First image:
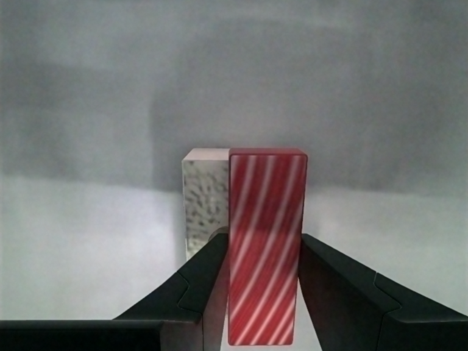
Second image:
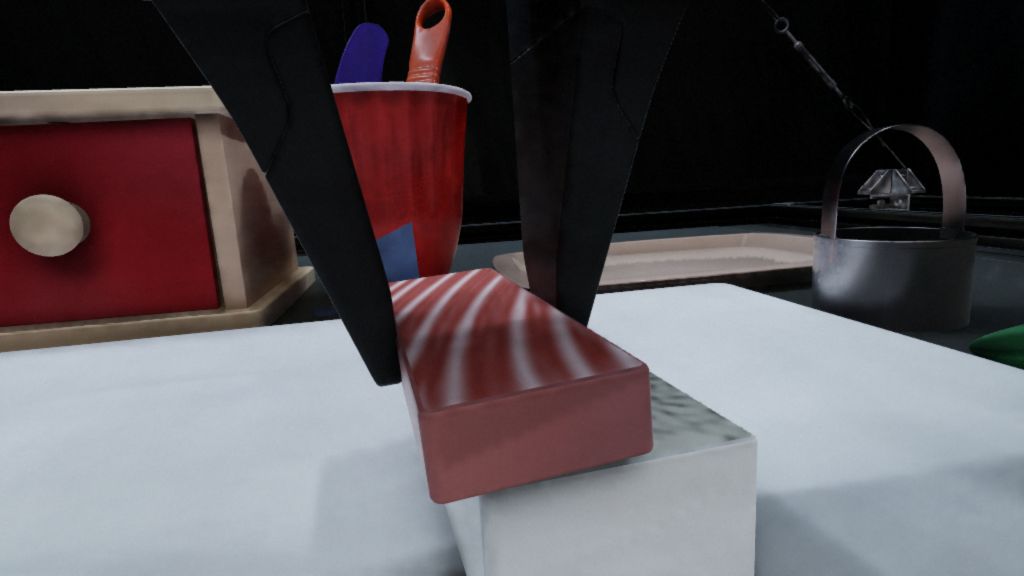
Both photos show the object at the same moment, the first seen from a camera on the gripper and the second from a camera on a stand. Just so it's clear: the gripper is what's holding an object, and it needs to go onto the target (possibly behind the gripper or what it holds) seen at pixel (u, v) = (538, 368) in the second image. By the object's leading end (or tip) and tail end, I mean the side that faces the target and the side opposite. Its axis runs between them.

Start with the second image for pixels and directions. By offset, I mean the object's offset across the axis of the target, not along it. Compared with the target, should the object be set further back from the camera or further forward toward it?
Further back
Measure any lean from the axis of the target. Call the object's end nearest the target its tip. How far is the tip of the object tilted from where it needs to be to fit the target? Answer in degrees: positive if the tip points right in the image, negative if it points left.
+3°
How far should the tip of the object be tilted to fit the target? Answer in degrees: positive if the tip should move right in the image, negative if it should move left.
-3°
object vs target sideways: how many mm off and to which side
10.5 mm, left
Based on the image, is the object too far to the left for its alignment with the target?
Yes
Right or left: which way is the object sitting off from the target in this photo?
left
